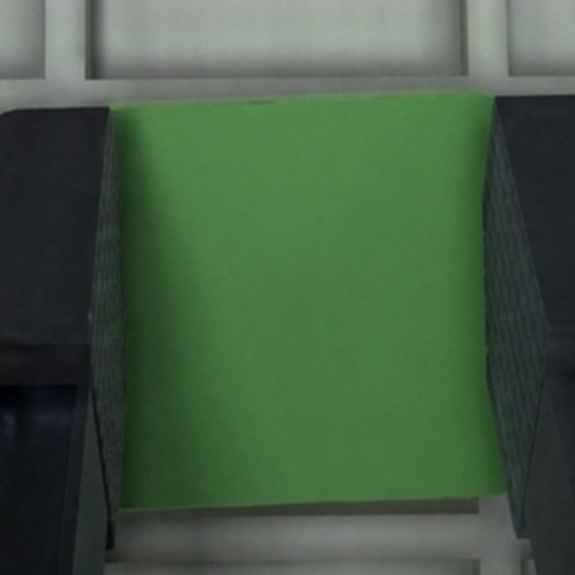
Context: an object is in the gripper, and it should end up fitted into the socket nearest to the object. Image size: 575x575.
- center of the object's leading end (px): (301, 289)
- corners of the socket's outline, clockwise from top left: (83, 119), (471, 116), (480, 516), (82, 520)
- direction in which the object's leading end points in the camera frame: [-0.01, -0.01, 1.00]
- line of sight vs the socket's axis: 8 degrees
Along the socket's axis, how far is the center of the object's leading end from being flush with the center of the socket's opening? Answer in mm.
Unclear when looking along the axis: roughly 0 to 7 mm. A side view would help.
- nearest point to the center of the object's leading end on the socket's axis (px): (280, 322)
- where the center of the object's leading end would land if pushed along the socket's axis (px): (299, 283)
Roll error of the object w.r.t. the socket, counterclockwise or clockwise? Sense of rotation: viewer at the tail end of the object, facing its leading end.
counterclockwise
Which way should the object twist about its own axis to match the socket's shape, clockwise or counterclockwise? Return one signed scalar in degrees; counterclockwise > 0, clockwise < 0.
-2
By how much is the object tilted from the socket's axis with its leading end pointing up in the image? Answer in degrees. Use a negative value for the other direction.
6
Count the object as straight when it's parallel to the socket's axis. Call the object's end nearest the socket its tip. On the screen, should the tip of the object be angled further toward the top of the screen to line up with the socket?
No
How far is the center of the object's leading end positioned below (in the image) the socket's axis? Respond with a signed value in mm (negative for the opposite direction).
-2.2
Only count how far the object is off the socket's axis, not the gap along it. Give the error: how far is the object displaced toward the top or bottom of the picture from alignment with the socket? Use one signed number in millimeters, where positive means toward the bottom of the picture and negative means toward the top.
-2.2 mm
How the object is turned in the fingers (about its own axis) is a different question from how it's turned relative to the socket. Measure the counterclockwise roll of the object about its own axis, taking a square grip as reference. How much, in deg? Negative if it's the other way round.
1
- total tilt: 6 degrees
